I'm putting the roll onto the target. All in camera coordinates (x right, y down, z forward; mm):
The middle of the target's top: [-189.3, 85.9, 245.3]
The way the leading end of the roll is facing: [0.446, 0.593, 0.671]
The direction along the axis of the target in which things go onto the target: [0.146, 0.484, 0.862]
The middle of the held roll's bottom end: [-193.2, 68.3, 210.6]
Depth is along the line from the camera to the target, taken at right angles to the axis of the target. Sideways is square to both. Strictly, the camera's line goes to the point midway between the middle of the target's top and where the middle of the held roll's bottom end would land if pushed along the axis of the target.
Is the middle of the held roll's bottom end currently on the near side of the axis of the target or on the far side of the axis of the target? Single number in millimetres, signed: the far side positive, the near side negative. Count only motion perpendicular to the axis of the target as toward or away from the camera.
-2
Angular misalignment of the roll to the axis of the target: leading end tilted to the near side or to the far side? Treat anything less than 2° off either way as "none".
near side
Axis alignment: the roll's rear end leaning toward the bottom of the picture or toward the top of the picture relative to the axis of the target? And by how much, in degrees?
up, 7°
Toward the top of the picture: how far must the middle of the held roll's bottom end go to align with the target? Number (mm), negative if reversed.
1
